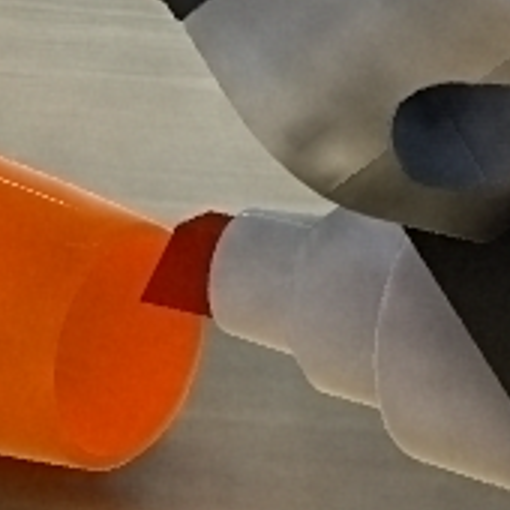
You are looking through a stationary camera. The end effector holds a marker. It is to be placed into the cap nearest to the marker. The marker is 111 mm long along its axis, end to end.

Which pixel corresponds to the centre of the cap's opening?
(127, 348)
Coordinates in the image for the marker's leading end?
(156, 268)
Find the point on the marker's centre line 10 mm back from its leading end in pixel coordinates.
(303, 301)
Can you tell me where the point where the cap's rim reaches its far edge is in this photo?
(190, 365)
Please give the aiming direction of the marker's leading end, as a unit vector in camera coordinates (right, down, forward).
[-0.83, -0.24, 0.50]
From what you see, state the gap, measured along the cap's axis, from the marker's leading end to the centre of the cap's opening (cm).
0.19
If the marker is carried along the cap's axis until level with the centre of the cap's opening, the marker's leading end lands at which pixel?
(131, 261)
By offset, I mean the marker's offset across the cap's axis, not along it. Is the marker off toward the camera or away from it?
toward
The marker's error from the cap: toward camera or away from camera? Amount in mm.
Toward camera, 1.9 mm.
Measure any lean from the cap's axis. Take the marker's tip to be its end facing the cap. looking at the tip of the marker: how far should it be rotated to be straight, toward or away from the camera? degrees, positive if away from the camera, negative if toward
+4.3°
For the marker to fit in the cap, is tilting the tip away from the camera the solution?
Yes
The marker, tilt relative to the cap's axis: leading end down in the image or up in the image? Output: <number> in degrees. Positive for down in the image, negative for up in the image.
2.8
